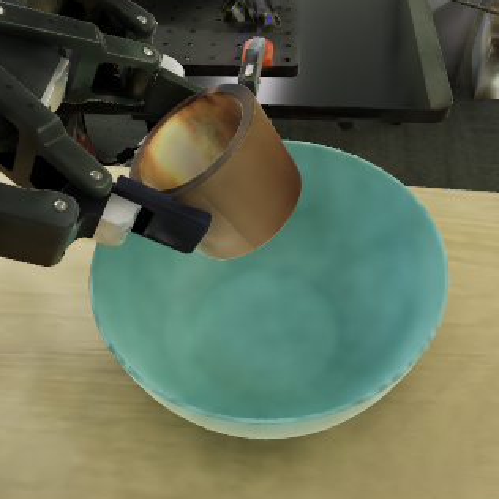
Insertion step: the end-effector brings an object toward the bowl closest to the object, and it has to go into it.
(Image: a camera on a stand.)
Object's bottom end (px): [246, 208]
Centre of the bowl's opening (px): [270, 254]
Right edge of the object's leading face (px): [303, 182]
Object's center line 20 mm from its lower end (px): [221, 179]
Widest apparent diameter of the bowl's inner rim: 351 px
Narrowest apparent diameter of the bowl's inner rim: 276 px
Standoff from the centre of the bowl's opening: 22.1 mm
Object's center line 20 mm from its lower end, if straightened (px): [245, 174]
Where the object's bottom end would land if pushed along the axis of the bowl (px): [248, 240]

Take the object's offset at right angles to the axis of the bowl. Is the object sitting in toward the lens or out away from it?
out

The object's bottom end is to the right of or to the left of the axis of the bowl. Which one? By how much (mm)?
10.5 mm left

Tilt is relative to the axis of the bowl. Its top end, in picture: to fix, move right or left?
right
